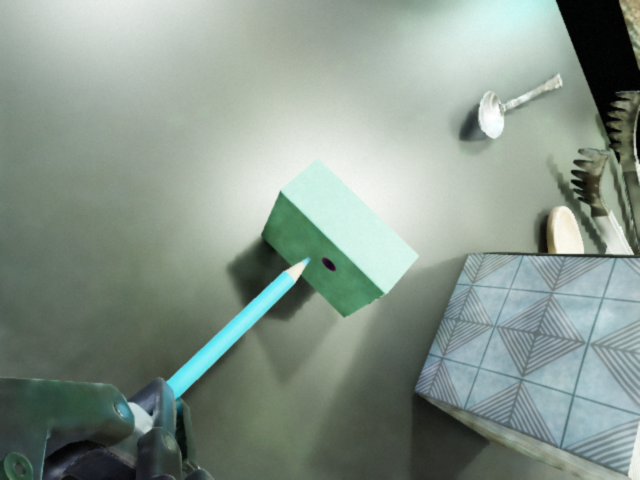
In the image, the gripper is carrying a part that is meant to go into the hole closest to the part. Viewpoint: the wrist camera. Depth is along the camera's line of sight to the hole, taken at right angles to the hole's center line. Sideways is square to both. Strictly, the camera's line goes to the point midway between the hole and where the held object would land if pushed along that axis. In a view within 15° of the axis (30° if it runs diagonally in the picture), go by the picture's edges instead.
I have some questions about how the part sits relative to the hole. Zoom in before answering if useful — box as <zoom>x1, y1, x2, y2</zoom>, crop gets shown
<zoom>250, 200, 350, 300</zoom>
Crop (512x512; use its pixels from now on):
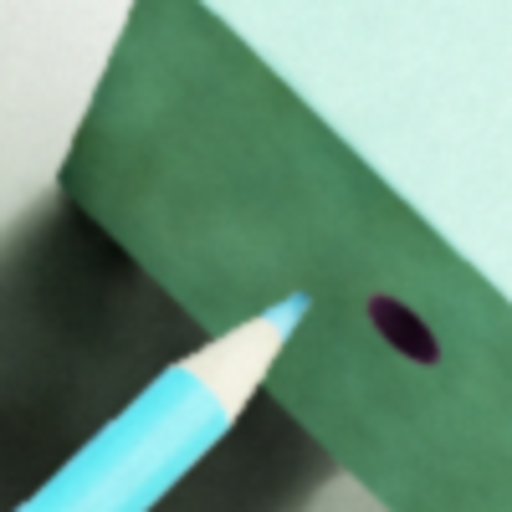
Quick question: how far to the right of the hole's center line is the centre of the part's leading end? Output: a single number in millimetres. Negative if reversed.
-8.3
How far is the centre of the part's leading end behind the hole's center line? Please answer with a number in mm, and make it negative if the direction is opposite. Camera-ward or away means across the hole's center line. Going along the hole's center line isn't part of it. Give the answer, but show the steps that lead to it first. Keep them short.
Leading end at (306, 295), hole at (403, 330)
Gap along the axis ≈ 5.4 mm
Pushed straight in, it lands at (345, 256)
Its miss has a component of 10.7 px toward the viewer
Scale that way ≈ 4.71 px/mm
Offset = 10.7 / 4.71 = 2.3 mm
So: -2.3
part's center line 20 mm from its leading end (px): (153, 442)
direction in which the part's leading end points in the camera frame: [0.63, -0.60, 0.49]
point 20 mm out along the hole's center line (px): (256, 479)
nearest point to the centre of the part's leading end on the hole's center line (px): (365, 368)
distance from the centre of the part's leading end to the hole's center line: 8.6 mm
